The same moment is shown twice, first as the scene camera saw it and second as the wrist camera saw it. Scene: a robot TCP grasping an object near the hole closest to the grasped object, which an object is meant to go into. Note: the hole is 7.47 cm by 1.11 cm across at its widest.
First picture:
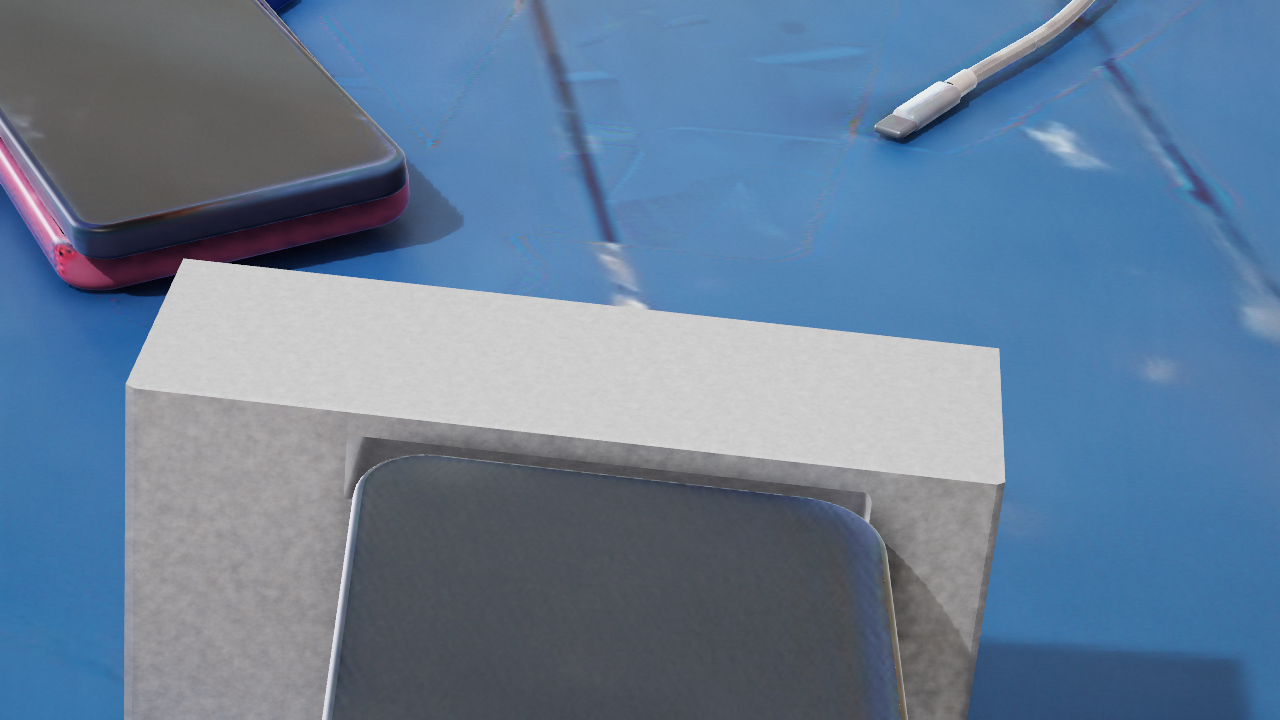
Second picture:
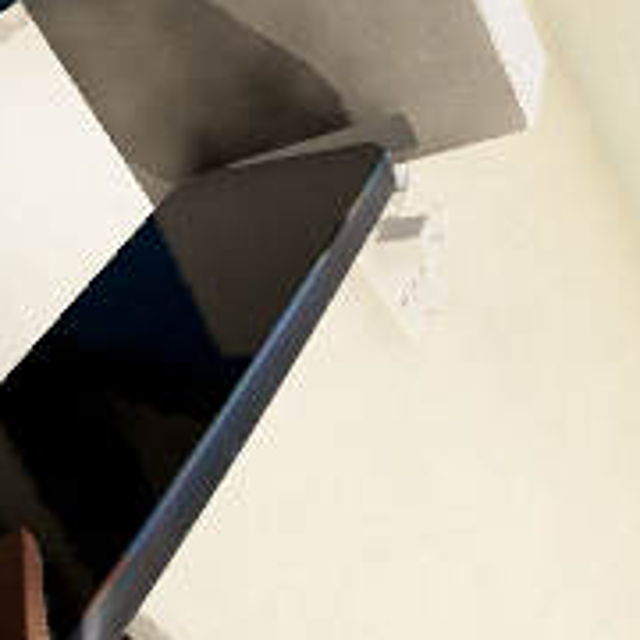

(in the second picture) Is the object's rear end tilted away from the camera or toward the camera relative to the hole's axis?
away
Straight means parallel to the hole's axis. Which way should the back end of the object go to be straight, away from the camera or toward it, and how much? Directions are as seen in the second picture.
Toward the camera, 3 degrees.
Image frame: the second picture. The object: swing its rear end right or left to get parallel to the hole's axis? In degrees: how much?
right, 4°
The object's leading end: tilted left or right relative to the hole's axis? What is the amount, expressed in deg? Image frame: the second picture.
right, 4°
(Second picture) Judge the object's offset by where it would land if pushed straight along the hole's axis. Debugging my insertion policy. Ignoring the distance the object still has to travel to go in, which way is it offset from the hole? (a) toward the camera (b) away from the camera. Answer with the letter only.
b
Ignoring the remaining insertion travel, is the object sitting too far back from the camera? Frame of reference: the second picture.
Yes.
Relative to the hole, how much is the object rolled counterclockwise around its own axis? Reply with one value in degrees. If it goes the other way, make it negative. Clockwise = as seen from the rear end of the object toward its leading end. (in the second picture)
-3
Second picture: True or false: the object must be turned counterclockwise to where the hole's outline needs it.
True
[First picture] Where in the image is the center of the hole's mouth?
x=606, y=497
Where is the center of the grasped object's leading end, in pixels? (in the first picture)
x=617, y=503
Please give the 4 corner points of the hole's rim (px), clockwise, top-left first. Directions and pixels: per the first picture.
x=346, y=434, x=873, y=493, x=863, y=559, x=343, y=501
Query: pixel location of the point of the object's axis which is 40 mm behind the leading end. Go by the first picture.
x=617, y=671
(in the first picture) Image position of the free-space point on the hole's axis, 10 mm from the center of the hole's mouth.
x=599, y=534
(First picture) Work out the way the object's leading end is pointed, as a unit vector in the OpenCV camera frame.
[0.00, -0.51, 0.86]
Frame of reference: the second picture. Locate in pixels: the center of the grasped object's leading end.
x=288, y=171
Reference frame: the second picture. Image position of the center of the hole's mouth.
x=295, y=162
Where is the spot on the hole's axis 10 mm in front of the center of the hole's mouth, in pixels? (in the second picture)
x=284, y=182
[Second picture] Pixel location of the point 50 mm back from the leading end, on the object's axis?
x=207, y=280
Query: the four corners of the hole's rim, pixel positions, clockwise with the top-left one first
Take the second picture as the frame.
x=185, y=177, x=403, y=111, x=420, y=145, x=203, y=206
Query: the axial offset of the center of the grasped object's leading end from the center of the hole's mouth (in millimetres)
2.6 mm
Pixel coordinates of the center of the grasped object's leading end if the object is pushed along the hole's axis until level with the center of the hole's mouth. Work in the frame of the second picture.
x=291, y=166
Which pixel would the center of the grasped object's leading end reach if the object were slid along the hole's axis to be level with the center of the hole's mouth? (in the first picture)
x=619, y=493
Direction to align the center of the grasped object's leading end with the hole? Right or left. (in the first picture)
left
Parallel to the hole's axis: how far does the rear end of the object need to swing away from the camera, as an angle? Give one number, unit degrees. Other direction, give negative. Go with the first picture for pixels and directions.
-1
